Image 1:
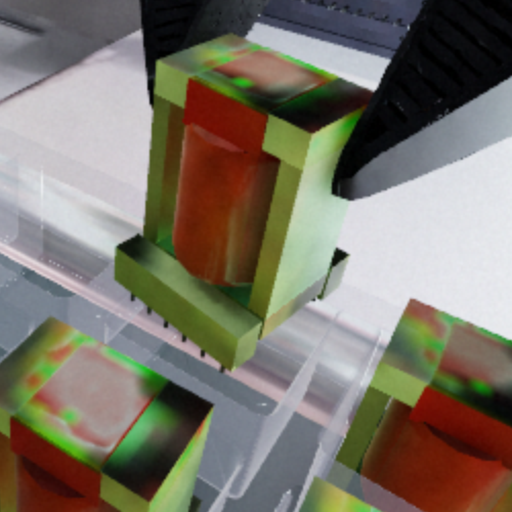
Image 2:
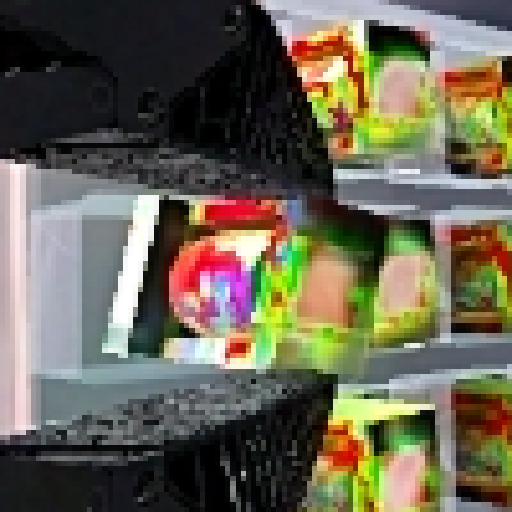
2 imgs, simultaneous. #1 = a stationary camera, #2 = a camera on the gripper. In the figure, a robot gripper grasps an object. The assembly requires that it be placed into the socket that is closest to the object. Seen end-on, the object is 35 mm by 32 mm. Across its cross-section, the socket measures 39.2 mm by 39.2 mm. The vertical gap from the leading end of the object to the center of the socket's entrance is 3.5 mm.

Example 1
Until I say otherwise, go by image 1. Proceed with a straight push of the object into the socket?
Not yet. Twist the object 12° counterclockwise, as seen from its back end. Then guide it straight in.
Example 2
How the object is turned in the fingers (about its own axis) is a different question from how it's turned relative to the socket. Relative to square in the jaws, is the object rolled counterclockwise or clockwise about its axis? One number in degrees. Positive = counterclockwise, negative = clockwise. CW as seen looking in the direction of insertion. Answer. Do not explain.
-12
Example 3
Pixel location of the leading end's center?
(223, 300)
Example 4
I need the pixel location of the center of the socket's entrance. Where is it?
(225, 310)
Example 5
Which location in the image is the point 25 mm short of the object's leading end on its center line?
(241, 206)
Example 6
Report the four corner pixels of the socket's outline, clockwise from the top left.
(96, 319), (192, 230), (347, 302), (270, 421)
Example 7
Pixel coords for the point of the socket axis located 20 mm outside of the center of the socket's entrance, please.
(242, 239)
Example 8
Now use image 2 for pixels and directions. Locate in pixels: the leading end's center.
(190, 288)
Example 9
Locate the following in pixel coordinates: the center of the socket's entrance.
(178, 286)
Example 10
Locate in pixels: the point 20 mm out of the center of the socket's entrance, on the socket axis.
(225, 284)
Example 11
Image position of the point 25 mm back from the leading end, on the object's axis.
(254, 287)
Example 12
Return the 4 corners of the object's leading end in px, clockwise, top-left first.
(133, 215), (264, 245), (243, 355), (105, 337)
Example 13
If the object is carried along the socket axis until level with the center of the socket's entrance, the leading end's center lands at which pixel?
(182, 288)
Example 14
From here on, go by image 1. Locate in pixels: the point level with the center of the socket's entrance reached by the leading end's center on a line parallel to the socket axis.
(221, 311)
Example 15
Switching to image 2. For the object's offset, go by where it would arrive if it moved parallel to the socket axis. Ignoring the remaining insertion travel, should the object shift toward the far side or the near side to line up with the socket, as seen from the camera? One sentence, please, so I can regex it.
It should shift toward the near side.
